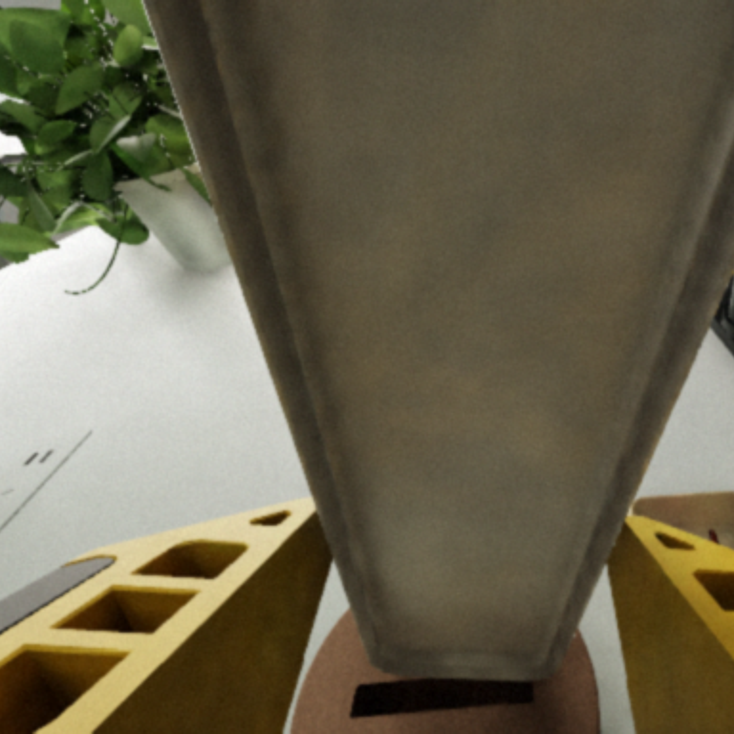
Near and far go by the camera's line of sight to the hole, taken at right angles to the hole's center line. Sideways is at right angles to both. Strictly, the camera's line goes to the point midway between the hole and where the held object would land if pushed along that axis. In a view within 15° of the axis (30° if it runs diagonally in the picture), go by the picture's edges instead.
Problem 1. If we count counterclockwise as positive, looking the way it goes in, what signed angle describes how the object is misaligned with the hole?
-3°
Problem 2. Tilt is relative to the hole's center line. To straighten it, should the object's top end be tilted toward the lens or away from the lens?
Away from the lens, 10 degrees.
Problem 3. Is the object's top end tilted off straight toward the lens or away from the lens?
Toward the lens, 10 degrees.
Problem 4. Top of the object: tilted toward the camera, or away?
Toward
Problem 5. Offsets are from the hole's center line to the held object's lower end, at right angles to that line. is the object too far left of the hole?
no
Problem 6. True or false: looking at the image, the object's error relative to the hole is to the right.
True
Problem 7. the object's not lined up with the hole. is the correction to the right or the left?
to the left
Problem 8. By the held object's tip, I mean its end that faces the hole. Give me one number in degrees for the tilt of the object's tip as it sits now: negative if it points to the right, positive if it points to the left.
+8°
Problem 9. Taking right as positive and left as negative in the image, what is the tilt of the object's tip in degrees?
-8°
